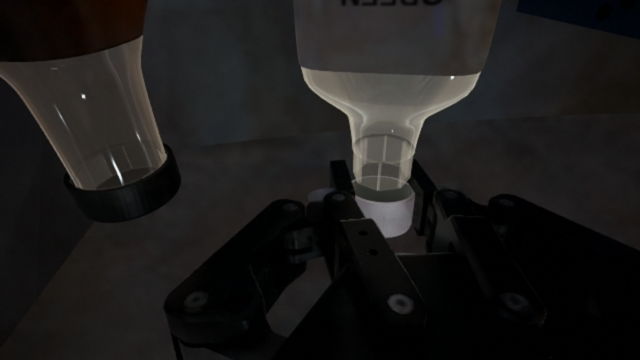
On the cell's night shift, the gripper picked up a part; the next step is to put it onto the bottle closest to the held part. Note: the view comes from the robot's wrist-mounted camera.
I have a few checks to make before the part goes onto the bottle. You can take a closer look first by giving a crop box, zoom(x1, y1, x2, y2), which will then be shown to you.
zoom(350, 130, 450, 230)
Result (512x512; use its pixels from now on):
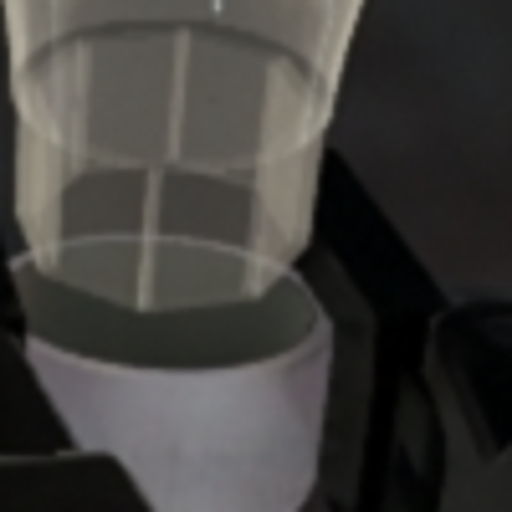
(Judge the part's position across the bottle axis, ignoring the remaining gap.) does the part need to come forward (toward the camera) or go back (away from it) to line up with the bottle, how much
back, 2.8 mm
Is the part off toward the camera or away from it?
toward
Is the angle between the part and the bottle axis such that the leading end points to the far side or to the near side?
far side
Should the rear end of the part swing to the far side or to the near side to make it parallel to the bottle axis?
far side
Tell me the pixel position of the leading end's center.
(156, 300)
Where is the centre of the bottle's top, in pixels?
(159, 229)
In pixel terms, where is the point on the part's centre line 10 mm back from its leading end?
(148, 401)
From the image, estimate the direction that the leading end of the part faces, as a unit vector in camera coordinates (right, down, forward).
[0.00, -0.92, -0.40]
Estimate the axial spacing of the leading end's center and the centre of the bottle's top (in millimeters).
5.6 mm
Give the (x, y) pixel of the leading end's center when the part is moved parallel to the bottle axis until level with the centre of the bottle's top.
(161, 247)
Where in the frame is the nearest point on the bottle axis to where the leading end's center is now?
(154, 281)
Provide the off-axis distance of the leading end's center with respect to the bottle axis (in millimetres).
2.8 mm
